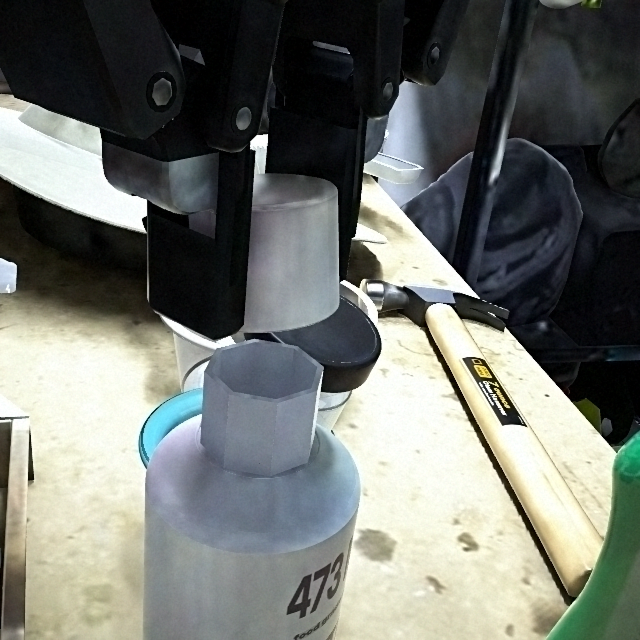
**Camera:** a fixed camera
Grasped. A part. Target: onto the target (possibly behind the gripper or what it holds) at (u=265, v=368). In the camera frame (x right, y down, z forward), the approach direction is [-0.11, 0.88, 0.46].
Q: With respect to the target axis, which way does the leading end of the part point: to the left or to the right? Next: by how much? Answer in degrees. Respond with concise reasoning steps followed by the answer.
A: Leading end at (264, 305)
20 mm back along its center line: (260, 214)
If it were straight, that would be at (272, 218)
The difference has a component of 13.1 px to the left
At about 4.88 px/mm, that's 13.1 / 4.88 = 2.7 mm
Its top leans asin(2.7 / 20) = 8° that way, so its leading end points to the right
Answer: Right, 8°

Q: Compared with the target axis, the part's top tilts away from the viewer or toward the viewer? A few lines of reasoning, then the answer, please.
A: If it were straight, the part would be seen about 63° from end-on
It's seen about 70° from end-on
Its top leans 70 - 63 = 7° away from the viewer, so its leading end points toward the viewer
Answer: Away

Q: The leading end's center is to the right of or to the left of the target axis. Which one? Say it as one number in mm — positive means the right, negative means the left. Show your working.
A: Leading end at (264, 305), target at (265, 368)
Gap along the axis ≈ 14.9 mm
Pushed straight on, it lands at (259, 364)
Its miss has a component of 6.7 px to the left
Scale that way ≈ 4.48 px/mm
Offset = 6.7 / 4.48 = 1.5 mm
Answer: -1.5

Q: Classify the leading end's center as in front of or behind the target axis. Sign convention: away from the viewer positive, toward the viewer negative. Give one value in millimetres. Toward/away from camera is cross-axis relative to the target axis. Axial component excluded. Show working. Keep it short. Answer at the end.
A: Leading end at (264, 305), target at (265, 368)
Gap along the axis ≈ 14.9 mm
Pushed straight on, it lands at (259, 364)
Its miss has a component of 3.7 px away from the viewer
Scale that way ≈ 2.3 px/mm
Offset = 3.7 / 2.3 = 1.6 mm
Answer: 1.6

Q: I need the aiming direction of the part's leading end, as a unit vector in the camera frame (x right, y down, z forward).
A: [0.02, 0.93, 0.36]
